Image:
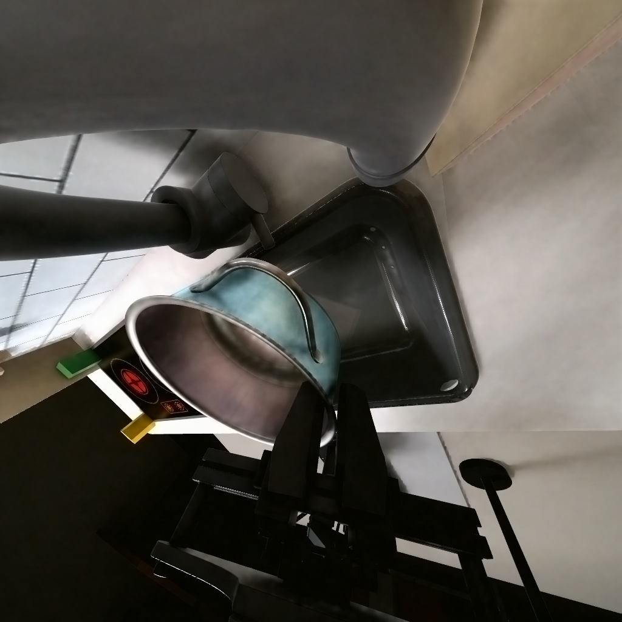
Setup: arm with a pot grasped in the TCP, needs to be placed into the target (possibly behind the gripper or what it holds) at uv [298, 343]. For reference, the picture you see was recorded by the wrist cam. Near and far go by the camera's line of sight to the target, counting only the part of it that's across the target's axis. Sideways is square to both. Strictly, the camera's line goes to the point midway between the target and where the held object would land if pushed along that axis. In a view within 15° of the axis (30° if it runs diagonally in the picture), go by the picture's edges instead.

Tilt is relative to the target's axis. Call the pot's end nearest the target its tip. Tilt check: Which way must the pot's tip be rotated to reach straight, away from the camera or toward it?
The tip must be rotated 7° away from the camera.

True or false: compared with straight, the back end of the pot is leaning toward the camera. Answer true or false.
false

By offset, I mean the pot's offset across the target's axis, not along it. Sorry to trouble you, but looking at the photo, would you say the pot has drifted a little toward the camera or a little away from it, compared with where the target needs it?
toward

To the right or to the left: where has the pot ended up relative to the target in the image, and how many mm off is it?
To the left, 24.3 mm

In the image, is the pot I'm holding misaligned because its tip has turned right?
No
